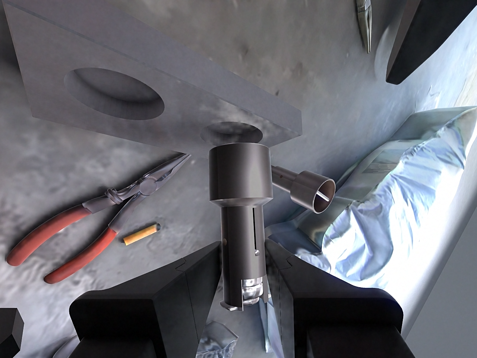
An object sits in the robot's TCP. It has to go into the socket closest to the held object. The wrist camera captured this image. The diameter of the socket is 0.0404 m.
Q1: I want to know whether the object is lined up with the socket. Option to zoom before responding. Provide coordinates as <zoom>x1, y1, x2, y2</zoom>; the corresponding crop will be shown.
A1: <zoom>150, 60, 400, 310</zoom>
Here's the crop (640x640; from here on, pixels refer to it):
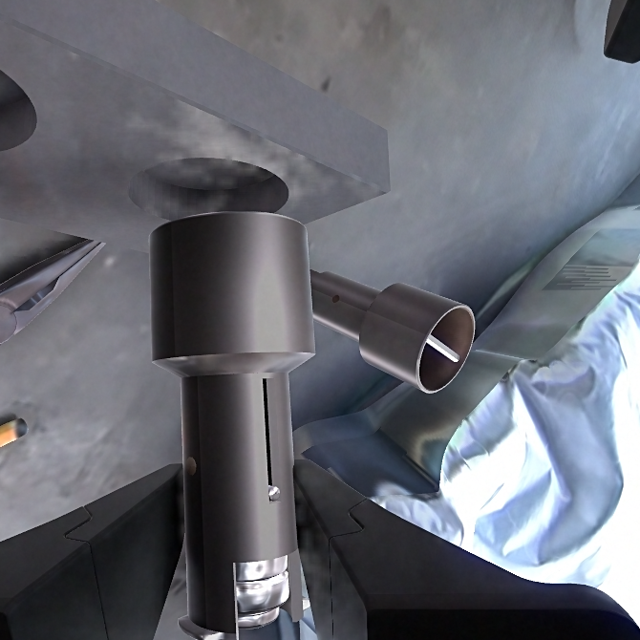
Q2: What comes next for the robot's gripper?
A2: Swing the object's tail end 4 degrees left and 4 degrees toward the camera, pivoting on its leading end. Shift the object 5.0 mm left. Then guide it straight in.
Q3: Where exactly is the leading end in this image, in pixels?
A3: (227, 235)
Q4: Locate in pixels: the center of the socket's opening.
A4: (208, 196)
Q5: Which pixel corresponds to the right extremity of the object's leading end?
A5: (305, 232)
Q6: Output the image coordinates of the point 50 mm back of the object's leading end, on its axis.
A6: (237, 442)
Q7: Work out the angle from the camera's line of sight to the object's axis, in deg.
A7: 74 degrees
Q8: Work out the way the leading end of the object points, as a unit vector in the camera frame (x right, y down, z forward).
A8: [-0.05, -0.99, 0.16]
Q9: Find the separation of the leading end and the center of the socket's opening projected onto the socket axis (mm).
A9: 10.5 mm
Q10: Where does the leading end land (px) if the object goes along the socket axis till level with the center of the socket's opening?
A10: (228, 196)
